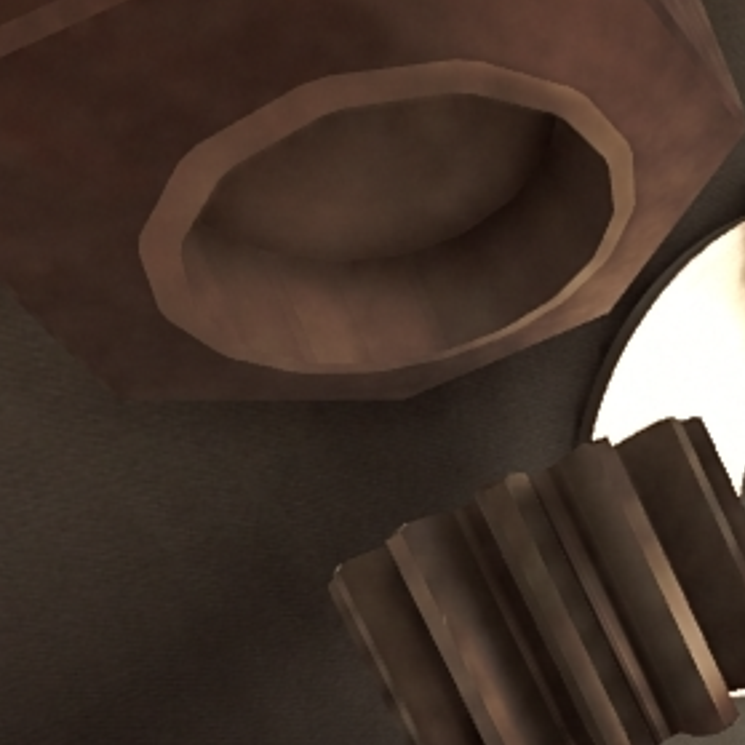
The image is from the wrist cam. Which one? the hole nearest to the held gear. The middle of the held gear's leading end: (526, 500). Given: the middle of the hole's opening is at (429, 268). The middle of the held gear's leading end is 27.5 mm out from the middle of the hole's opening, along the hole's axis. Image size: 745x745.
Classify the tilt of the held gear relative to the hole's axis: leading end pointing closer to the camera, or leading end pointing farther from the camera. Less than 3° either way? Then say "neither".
neither
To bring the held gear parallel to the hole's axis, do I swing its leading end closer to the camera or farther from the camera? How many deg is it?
Farther, 0.3°
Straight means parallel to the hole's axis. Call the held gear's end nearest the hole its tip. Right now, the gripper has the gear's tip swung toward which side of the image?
Left
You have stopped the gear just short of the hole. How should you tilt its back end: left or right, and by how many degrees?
Left, 2.8°
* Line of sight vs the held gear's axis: 83.6°
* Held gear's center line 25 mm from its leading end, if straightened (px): (613, 705)
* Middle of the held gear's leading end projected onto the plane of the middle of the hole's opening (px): (429, 267)
